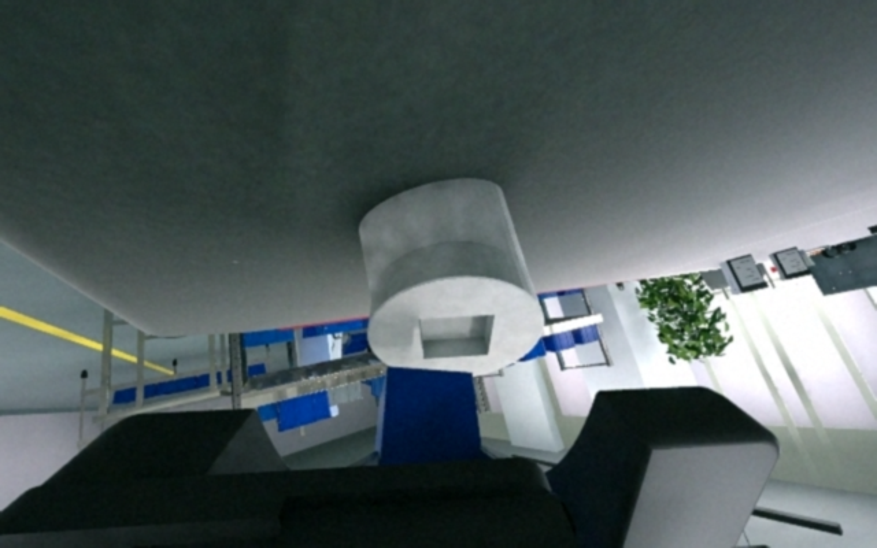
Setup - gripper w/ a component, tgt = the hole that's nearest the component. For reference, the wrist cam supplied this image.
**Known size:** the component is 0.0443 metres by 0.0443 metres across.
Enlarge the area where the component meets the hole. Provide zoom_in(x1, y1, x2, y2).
zoom_in(270, 240, 520, 490)
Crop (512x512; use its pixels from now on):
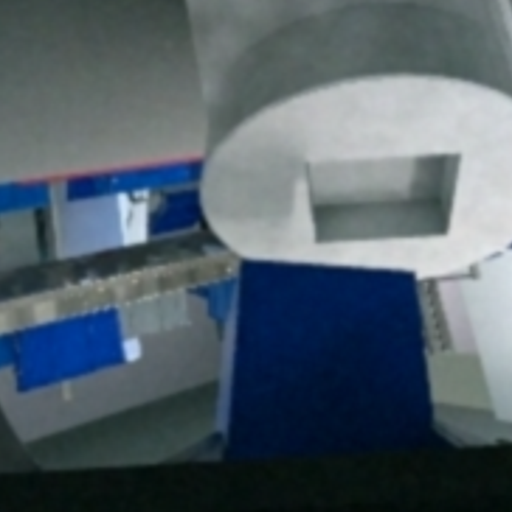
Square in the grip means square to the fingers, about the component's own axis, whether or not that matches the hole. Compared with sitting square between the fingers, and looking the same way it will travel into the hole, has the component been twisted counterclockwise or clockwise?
clockwise
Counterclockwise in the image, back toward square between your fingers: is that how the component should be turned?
Yes
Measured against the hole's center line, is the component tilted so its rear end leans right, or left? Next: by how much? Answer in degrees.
Left, 1°
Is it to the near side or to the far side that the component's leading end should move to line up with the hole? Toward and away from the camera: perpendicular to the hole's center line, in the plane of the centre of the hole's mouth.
Far side
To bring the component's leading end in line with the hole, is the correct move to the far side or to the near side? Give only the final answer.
Far side
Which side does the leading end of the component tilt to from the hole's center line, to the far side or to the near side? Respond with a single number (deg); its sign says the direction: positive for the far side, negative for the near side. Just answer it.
-1
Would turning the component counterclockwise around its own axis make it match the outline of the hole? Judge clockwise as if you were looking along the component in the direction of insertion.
Yes
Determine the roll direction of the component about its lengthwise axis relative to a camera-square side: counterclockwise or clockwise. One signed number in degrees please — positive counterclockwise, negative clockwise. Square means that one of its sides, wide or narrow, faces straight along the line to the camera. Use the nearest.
-11
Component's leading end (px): (314, 303)
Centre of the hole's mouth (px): (382, 201)
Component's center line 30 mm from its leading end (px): (315, 424)
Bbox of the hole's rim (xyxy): [305, 153, 461, 243]
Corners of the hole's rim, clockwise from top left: (305, 162), (461, 153), (447, 235), (314, 243)
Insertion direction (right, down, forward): [-0.05, -0.70, 0.71]
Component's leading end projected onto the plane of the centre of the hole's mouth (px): (312, 200)
